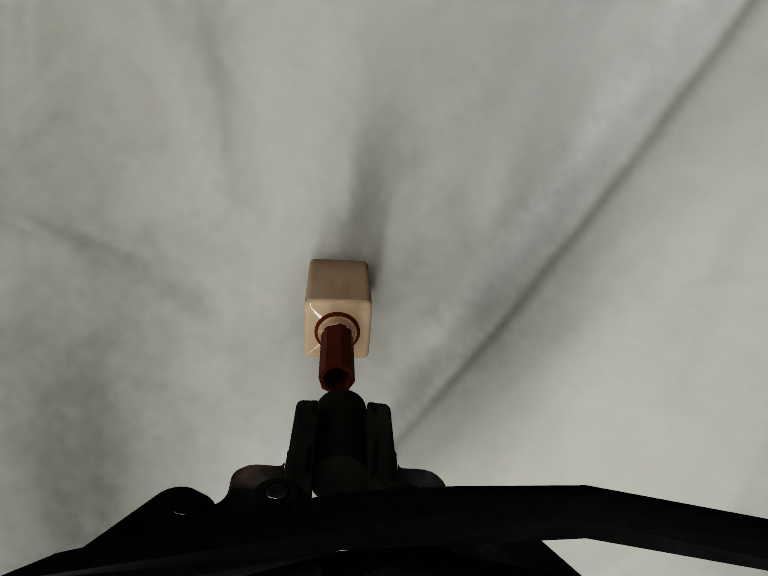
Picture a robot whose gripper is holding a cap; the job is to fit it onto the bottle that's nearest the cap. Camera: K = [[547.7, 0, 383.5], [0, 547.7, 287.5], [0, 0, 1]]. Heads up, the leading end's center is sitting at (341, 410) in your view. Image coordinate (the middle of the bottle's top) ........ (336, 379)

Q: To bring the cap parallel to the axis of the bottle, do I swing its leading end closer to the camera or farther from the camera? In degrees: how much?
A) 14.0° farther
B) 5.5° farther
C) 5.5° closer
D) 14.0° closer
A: C

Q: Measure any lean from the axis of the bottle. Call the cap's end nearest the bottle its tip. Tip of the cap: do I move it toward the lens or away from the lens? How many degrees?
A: Toward the lens, 5.5°

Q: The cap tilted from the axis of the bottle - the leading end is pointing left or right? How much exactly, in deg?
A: Right, 0.5°

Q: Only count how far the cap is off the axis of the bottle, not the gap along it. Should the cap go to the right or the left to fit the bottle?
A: It should go to the left.

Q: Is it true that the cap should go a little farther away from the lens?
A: No
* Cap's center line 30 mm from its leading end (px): (340, 469)
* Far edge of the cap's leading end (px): (340, 432)
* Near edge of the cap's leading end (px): (341, 388)
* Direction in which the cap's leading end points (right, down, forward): [-0.07, -0.35, 0.94]
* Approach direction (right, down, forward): [-0.07, -0.43, 0.90]
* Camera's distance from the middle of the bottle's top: 19.4 cm
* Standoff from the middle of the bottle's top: 11.4 mm
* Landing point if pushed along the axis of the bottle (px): (341, 390)
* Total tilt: 5.5°
